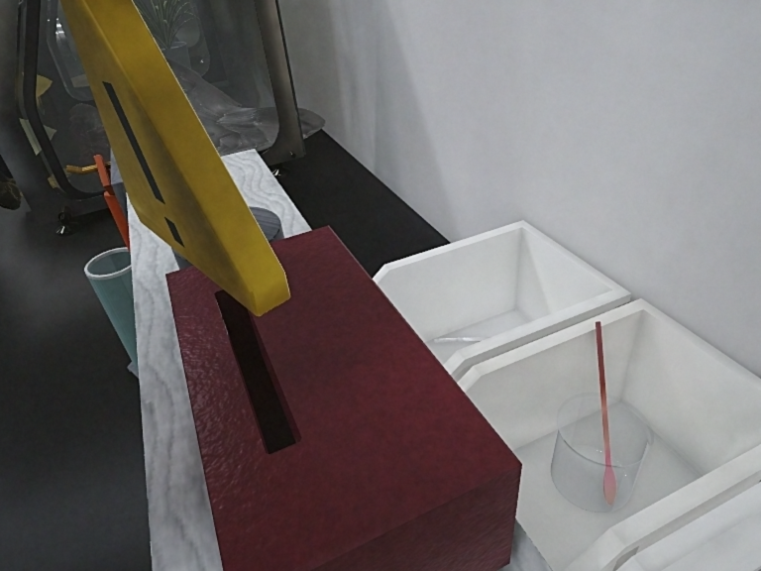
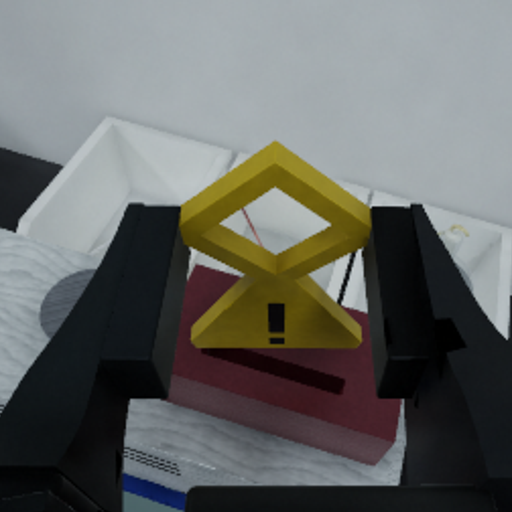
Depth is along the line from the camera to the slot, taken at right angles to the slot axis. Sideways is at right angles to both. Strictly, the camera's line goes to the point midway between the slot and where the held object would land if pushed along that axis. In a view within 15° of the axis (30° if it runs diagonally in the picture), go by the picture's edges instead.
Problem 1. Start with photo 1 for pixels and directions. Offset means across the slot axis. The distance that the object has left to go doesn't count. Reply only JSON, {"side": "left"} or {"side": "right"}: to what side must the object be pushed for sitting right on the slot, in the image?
{"side": "right"}

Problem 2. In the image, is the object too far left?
Yes

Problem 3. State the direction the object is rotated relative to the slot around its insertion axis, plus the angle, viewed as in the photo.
counterclockwise, 16°

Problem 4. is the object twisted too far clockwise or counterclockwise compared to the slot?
counterclockwise

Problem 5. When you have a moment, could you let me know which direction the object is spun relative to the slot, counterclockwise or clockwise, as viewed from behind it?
Counterclockwise

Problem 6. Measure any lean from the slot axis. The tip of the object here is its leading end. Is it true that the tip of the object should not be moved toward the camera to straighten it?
Yes

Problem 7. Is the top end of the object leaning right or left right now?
Left

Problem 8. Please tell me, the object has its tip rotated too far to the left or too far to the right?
Too far to the right.

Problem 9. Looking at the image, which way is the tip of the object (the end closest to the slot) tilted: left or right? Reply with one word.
right

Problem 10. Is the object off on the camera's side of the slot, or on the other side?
the camera's side

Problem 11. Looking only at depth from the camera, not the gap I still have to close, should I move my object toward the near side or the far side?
Toward the far side.
